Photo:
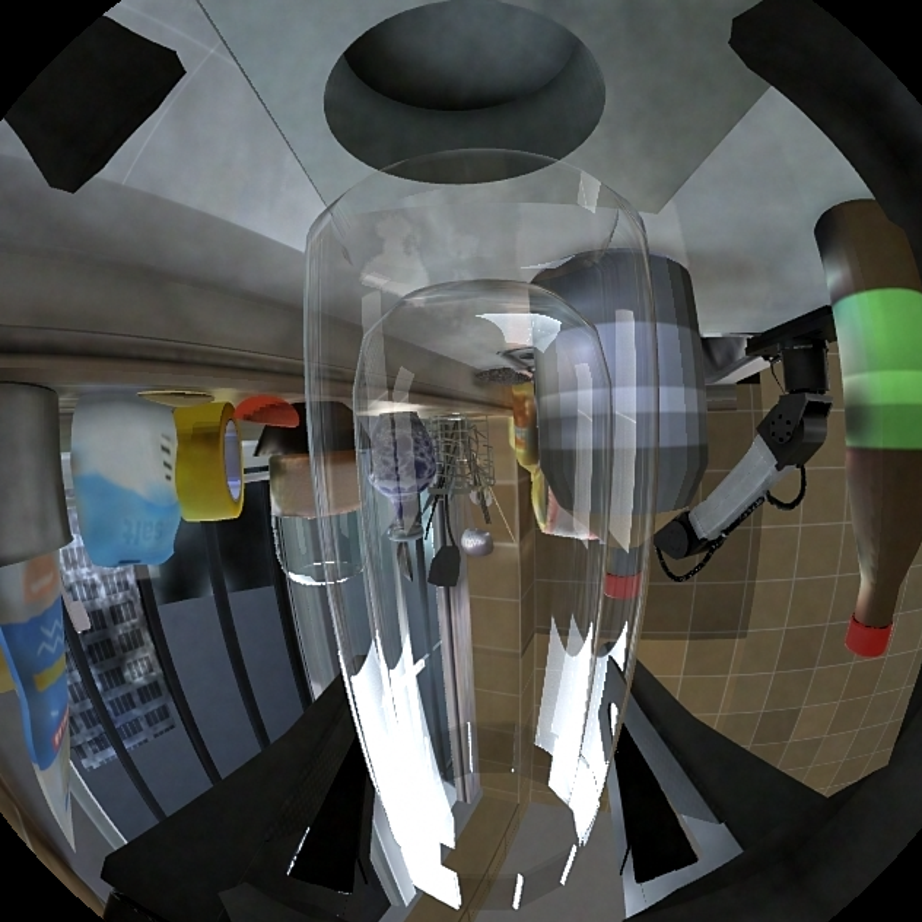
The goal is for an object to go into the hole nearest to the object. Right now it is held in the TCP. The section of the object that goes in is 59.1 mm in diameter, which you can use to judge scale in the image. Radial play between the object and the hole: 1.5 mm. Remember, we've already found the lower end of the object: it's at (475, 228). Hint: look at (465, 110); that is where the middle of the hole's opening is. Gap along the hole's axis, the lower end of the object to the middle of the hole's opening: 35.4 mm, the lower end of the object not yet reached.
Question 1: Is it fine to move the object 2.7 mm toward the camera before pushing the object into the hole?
No. That move goes the wrong way. Swing the object's rear end 5° toward the camera, pivoting on its leading end. Move the object 2.7 mm away from the camera. Then slide it straight in.
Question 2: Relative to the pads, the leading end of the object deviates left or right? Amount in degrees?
0°
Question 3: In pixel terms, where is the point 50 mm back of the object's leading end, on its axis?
(485, 502)
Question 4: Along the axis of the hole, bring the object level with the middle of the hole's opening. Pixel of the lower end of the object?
(465, 102)
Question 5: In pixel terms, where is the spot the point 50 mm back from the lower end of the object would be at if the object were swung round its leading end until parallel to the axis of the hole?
(491, 507)
